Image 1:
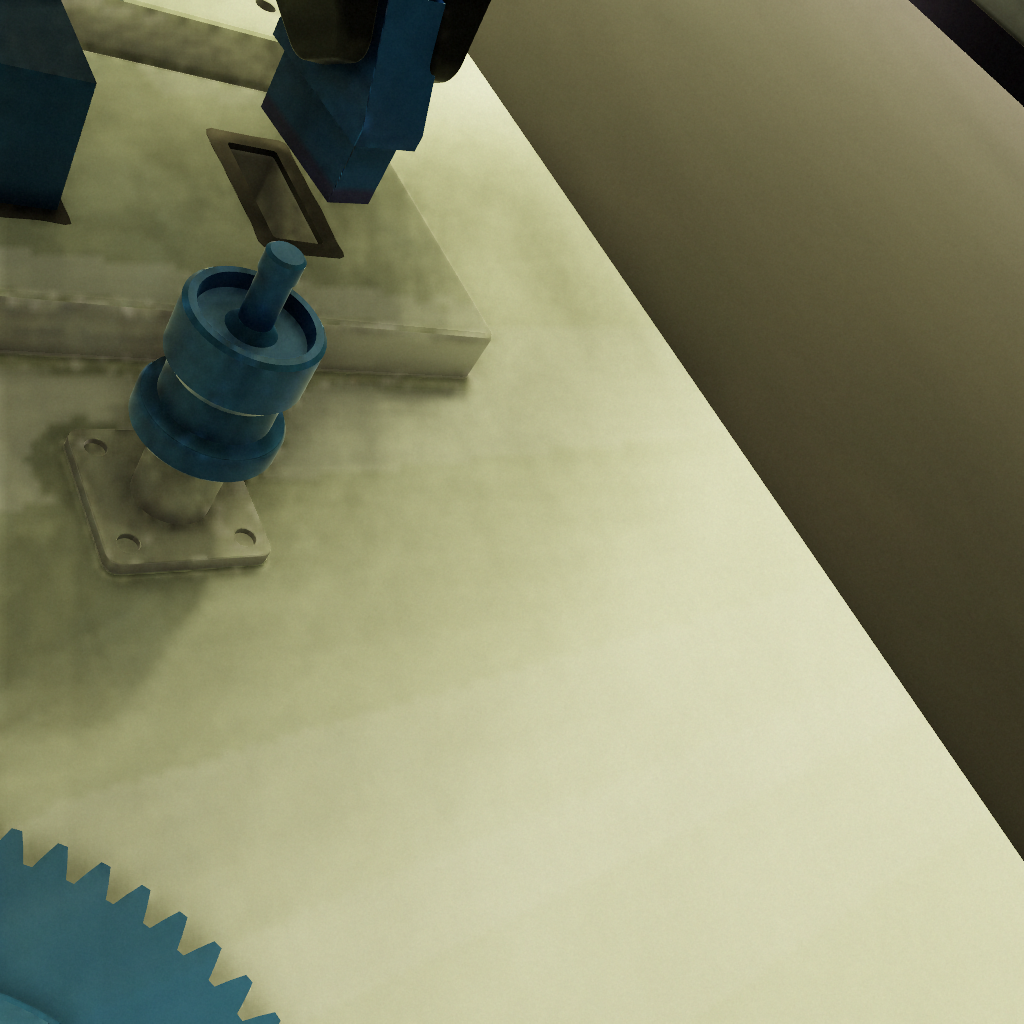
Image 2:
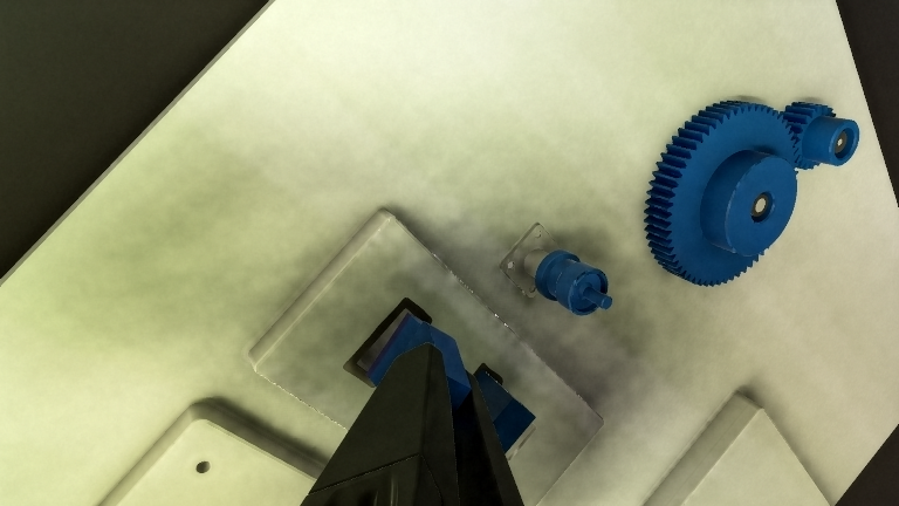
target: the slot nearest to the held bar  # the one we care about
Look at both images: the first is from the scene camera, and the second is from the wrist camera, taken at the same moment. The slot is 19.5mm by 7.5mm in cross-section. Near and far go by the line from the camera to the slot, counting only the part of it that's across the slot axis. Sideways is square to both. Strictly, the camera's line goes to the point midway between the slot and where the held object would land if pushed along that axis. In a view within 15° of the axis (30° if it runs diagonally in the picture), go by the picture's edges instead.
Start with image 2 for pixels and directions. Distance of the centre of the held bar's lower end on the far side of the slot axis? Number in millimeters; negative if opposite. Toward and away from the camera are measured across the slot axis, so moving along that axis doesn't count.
-3
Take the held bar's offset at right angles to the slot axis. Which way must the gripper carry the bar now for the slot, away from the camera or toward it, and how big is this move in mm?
Away from the camera, 3 mm.
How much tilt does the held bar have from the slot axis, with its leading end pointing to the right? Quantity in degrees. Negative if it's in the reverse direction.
-1
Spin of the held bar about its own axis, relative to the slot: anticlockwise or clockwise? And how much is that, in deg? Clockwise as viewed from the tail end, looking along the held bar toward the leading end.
Anticlockwise, 9°
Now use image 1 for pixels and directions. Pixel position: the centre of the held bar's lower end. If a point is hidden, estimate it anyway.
(314, 154)
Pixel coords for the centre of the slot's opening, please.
(274, 192)
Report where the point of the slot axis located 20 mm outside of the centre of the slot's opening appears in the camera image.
(334, 61)
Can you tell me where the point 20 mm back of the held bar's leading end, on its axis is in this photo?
(378, 18)
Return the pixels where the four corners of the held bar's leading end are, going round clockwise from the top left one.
(260, 106), (302, 110), (368, 204), (327, 202)
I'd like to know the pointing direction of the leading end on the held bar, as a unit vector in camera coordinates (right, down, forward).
[-0.49, 0.62, 0.62]
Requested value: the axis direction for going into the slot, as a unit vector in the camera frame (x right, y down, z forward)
[-0.49, 0.63, 0.61]
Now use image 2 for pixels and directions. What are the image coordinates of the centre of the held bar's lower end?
(396, 348)
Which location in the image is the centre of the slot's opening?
(389, 342)
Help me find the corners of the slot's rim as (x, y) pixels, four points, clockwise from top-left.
(405, 307), (422, 322), (374, 377), (355, 364)
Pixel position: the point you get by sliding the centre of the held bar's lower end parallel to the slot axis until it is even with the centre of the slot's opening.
(385, 335)
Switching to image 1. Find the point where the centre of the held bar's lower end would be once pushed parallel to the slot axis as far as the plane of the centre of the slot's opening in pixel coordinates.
(293, 198)
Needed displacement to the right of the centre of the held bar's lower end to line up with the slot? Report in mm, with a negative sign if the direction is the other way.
-3
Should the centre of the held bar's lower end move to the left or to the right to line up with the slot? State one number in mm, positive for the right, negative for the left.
-3
